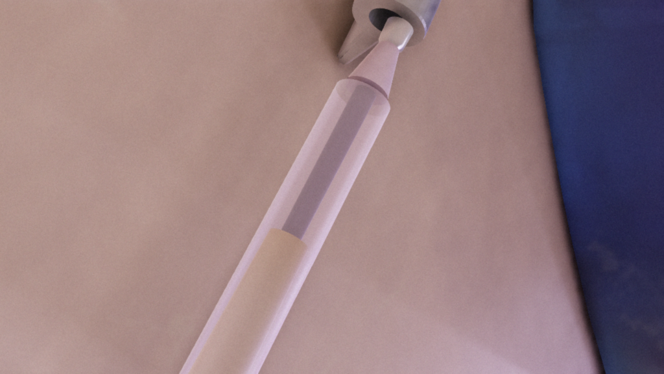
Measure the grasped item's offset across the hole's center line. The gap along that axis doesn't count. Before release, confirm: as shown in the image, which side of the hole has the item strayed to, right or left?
Right

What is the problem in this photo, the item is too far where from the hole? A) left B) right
B

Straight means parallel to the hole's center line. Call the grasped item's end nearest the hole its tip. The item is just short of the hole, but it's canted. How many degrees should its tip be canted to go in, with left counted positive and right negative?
+2°

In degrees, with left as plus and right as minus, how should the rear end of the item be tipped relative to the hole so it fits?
-2°

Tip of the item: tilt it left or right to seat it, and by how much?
Left by 2°

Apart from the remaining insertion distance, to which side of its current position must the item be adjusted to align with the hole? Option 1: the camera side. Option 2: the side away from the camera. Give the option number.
2

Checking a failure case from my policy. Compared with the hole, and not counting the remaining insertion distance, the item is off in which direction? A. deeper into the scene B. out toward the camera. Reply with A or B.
B
